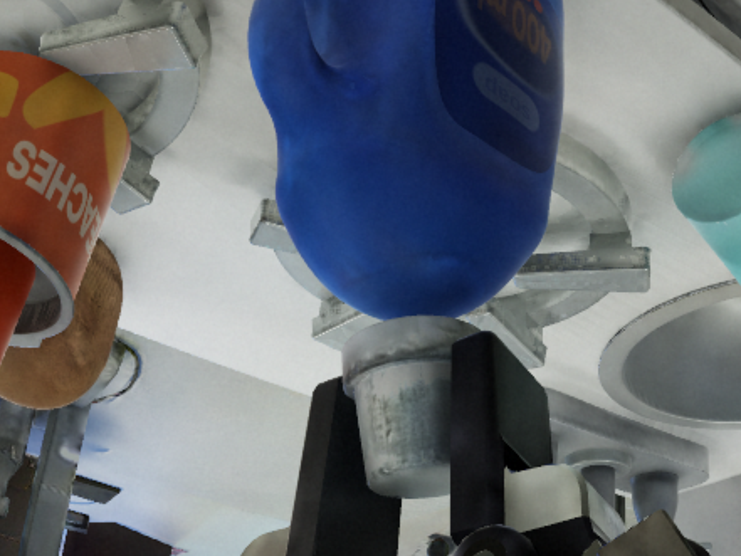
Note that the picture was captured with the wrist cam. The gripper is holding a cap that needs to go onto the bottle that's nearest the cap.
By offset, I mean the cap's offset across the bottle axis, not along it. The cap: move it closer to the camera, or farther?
Closer

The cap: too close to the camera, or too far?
Too far

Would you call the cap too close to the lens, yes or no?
No

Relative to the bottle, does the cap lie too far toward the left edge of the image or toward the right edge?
It lies too far toward the right edge.

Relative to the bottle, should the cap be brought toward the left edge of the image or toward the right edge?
It should be brought toward the left edge.

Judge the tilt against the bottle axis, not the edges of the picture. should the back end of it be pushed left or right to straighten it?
left

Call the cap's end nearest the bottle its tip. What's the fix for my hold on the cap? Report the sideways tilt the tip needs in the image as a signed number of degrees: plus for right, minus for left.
9°
